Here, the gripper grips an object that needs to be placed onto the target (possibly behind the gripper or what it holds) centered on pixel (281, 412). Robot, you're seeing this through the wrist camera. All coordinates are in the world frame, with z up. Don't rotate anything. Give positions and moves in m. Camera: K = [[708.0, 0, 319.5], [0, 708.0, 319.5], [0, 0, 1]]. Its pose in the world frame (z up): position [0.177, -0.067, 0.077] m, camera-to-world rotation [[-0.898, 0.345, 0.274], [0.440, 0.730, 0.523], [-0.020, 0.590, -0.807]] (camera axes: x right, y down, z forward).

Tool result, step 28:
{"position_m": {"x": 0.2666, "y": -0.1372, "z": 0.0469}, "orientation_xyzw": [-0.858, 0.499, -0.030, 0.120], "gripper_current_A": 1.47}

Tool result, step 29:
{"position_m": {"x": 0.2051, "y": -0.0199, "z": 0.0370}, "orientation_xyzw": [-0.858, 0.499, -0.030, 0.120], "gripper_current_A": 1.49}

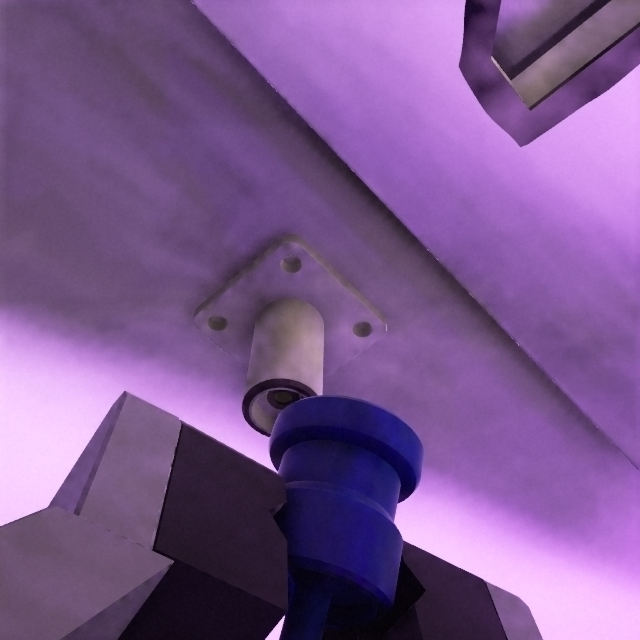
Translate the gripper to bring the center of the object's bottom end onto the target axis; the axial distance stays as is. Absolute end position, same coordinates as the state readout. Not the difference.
{"x": 0.2130, "y": -0.0191, "z": 0.0370}
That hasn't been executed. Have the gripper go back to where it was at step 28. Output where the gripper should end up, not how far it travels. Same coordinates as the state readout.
{"x": 0.2666, "y": -0.1372, "z": 0.0469}
